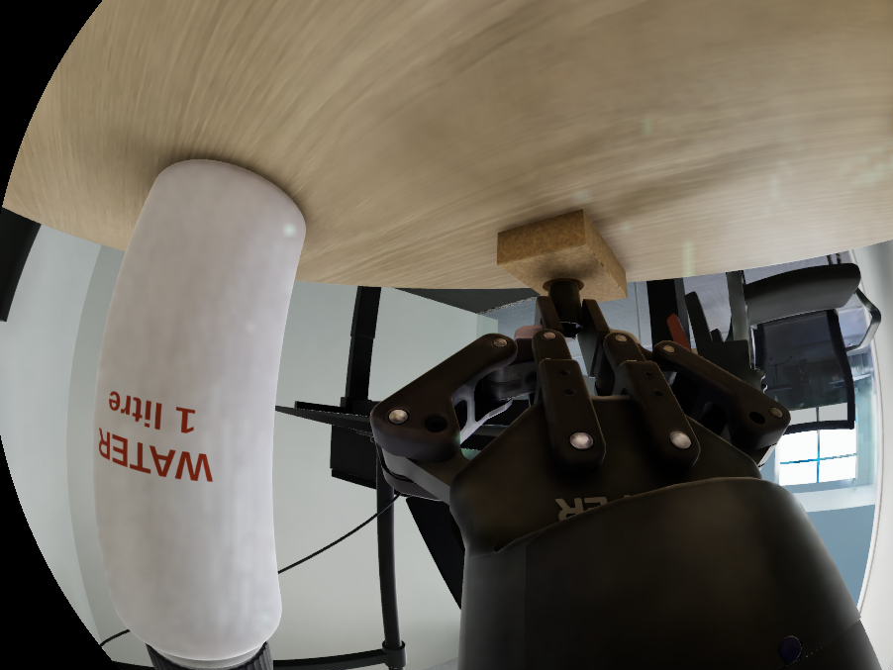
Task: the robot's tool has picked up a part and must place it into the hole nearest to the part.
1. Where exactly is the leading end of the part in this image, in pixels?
(563, 288)

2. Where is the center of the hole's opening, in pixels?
(563, 286)

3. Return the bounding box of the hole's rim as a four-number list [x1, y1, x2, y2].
[542, 278, 584, 293]

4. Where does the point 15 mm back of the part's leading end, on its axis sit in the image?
(564, 314)

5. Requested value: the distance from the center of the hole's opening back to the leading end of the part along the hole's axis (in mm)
5.1

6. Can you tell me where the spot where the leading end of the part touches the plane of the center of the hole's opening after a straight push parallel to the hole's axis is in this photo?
(562, 278)

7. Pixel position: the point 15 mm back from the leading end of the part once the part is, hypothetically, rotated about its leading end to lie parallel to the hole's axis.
(564, 316)

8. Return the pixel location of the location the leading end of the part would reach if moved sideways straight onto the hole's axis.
(563, 295)

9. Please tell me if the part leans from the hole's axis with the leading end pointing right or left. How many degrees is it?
1° left

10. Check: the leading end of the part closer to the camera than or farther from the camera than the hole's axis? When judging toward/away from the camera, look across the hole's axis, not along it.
Closer

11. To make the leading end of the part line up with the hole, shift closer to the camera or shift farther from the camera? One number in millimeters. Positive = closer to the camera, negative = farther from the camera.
-10.3

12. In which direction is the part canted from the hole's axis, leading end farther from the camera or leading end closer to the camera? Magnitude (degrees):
9° farther
